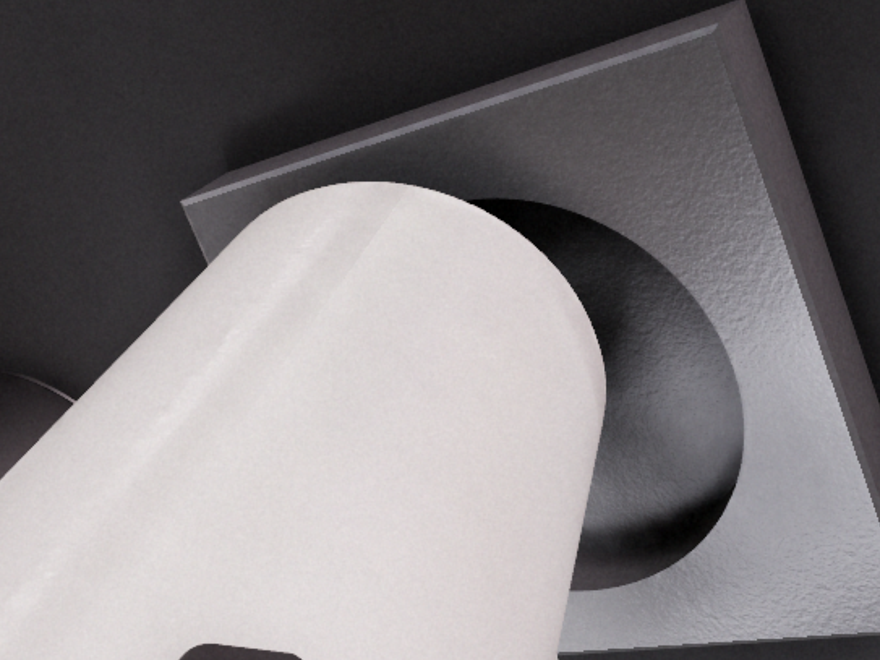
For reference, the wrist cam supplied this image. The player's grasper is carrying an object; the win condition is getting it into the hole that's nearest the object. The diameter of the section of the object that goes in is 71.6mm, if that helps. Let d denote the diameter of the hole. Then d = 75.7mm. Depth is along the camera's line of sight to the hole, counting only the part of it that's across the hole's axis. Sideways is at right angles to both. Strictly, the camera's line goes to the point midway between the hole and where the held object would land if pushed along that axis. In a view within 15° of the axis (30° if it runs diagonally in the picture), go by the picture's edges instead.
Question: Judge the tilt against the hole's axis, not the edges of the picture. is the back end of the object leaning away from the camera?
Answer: yes

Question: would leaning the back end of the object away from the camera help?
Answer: no

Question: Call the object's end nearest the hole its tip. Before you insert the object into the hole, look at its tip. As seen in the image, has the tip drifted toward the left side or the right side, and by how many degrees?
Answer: The left side, 10 degrees

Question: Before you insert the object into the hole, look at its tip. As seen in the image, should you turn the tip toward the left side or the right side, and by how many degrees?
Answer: The right side, 10 degrees

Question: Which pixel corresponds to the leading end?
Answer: (403, 357)

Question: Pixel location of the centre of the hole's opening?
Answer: (520, 404)

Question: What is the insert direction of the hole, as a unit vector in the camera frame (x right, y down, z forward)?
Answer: [0.47, -0.39, 0.79]

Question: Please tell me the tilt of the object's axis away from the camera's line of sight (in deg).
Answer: 39

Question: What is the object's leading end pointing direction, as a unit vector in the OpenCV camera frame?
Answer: [0.35, -0.53, 0.78]

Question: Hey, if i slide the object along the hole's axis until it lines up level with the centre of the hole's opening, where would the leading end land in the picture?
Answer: (423, 336)

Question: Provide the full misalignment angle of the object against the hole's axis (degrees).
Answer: 11
